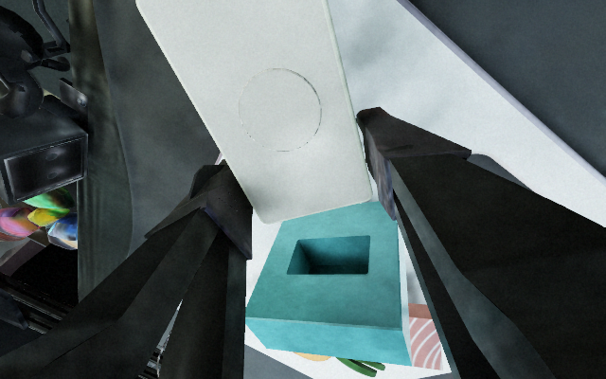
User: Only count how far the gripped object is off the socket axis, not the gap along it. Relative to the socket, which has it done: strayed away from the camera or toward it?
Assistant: toward
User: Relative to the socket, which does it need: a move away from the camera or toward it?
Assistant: away
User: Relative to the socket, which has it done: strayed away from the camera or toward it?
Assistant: toward
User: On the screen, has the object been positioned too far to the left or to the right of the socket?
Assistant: It has been positioned too far to the right.
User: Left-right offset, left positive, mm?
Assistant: -4.8 mm
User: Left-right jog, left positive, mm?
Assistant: 4.8 mm
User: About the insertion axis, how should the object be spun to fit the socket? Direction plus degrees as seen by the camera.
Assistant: CW 11°
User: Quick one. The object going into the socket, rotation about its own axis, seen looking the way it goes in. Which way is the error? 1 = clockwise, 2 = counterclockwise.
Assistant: 2
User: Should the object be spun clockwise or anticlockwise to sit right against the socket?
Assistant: clockwise
